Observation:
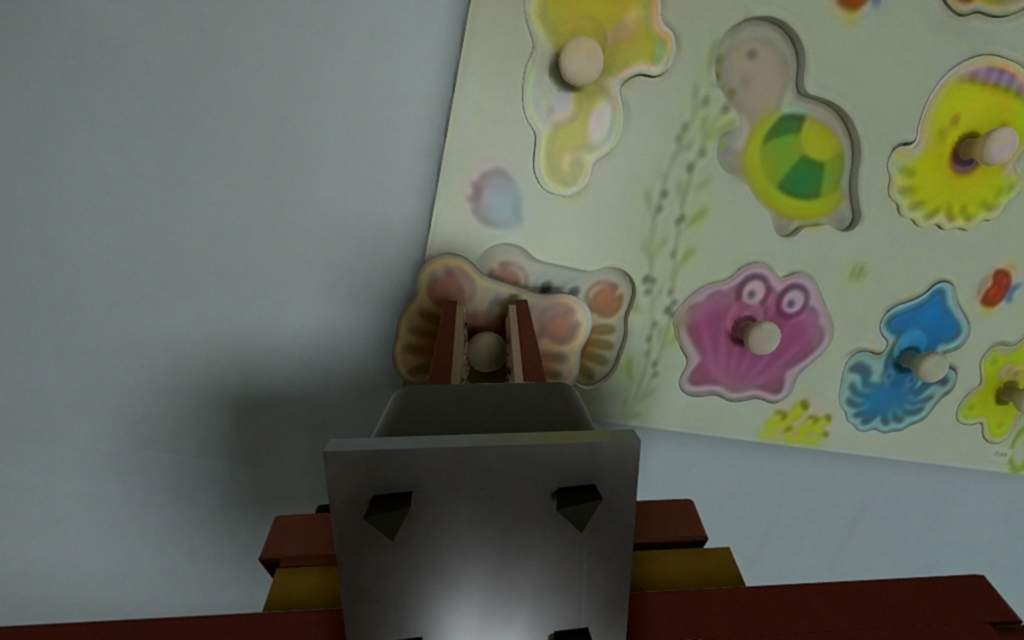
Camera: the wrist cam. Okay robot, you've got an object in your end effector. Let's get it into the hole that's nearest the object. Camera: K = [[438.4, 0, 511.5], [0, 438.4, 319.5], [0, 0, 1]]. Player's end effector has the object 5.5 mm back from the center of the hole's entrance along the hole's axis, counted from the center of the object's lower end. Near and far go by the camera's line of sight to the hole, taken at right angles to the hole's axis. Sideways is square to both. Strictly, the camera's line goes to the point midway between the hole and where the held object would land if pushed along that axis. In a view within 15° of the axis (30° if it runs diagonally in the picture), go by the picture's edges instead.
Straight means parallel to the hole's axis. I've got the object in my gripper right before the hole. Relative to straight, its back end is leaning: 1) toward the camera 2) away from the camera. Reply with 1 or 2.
1
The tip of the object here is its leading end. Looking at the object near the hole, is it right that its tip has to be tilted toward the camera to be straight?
Yes
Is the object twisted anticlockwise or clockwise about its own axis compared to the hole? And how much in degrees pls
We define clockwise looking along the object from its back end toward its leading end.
clockwise, 6°
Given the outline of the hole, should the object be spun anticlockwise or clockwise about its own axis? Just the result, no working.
anticlockwise
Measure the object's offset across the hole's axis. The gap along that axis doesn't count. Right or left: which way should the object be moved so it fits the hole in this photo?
right
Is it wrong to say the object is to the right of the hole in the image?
Yes
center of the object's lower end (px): [493, 337]
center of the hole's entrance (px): [549, 319]
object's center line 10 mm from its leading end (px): [493, 347]
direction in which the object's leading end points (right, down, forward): [-0.06, -0.24, 0.97]
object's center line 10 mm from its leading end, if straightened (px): [496, 348]
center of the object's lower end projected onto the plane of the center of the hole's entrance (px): [491, 332]
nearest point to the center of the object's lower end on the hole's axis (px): [553, 324]
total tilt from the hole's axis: 6°
